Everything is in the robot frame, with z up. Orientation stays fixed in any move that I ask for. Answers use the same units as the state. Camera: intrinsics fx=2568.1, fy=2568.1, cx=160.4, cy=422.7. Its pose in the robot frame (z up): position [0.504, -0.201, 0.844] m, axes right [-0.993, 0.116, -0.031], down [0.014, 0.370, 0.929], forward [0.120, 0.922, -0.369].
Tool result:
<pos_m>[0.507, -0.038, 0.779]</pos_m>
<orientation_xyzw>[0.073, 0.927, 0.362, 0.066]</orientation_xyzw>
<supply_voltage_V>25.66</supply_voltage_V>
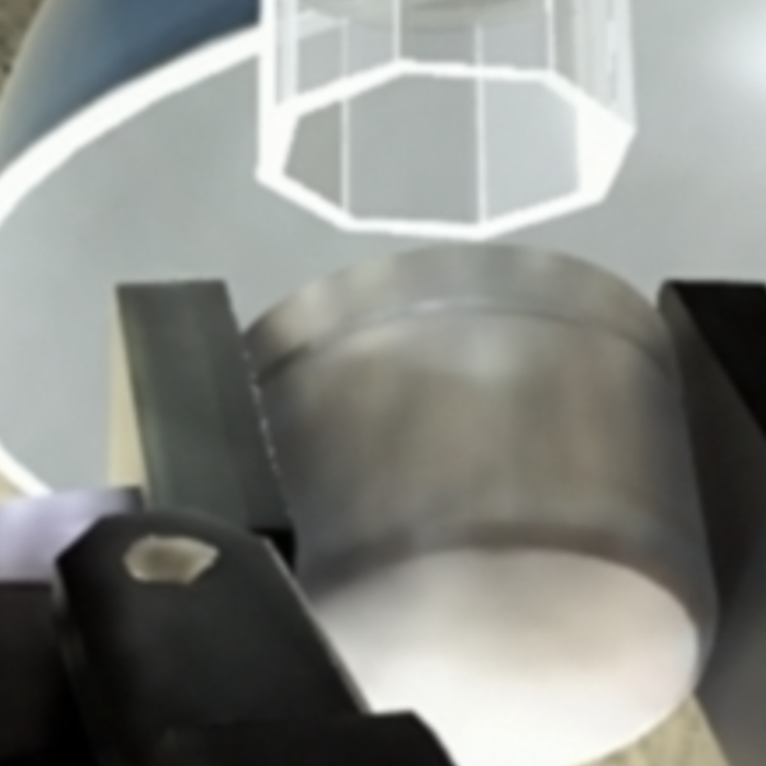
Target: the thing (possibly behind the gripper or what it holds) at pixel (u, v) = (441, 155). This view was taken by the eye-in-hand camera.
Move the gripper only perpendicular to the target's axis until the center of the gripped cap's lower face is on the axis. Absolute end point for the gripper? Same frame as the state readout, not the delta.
[0.507, -0.038, 0.779]
